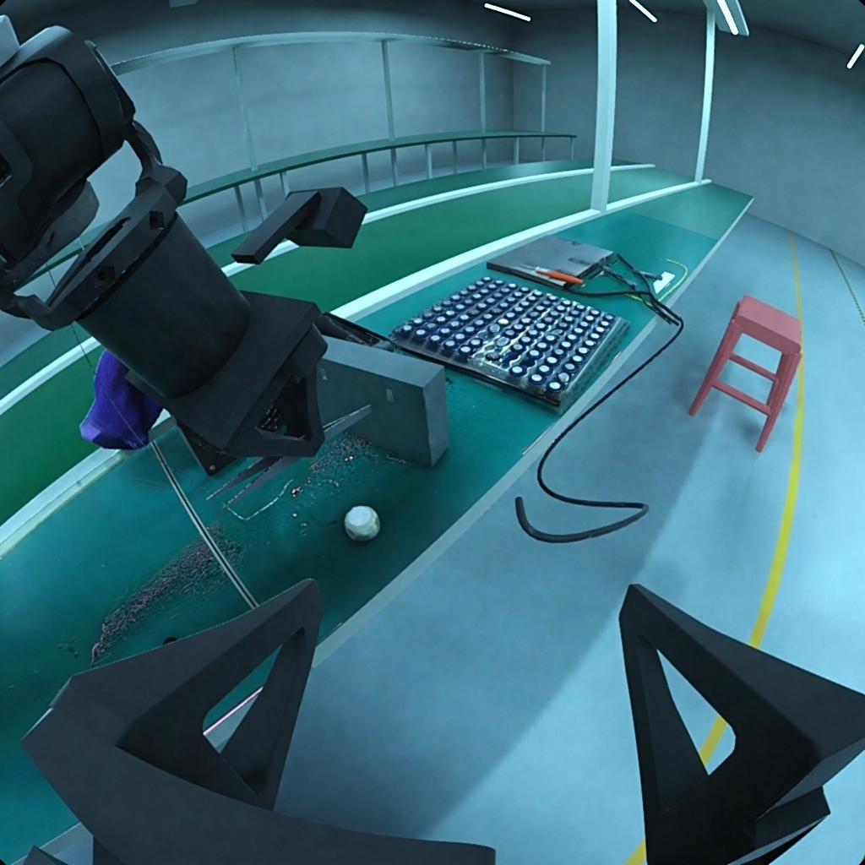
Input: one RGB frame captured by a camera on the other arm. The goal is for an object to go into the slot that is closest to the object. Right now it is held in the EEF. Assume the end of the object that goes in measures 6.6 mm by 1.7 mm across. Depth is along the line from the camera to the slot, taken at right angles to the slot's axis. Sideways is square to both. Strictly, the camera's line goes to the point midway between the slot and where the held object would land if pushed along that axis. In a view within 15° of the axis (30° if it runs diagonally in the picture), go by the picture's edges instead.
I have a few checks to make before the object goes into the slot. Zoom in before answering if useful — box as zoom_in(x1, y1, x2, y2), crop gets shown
zoom_in(320, 360, 420, 460)
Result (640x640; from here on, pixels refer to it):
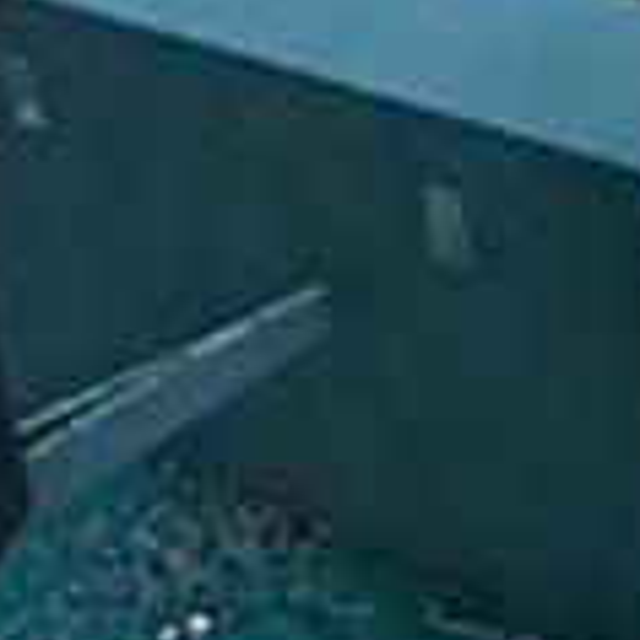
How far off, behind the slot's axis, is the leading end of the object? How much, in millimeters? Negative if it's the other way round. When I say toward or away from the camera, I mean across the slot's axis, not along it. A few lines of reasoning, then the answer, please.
Leading end at (321, 309), slot at (445, 224)
Gap along the axis ≈ 19.1 mm
Pushed straight in, it lands at (421, 214)
Its miss has a component of 10.7 px away from the viewer
Scale that way ≈ 5.25 px/mm
Offset = 10.7 / 5.25 = 2.0 mm
So: 2.0
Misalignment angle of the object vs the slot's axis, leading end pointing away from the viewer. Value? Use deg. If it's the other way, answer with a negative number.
11
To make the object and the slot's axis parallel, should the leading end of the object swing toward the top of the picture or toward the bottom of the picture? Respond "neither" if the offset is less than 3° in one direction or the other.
Up
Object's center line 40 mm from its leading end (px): (74, 452)
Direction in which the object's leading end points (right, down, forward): [0.52, -0.40, 0.76]
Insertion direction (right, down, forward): [0.51, -0.61, 0.61]
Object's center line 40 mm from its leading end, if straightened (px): (90, 535)
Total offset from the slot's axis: 3.4 mm
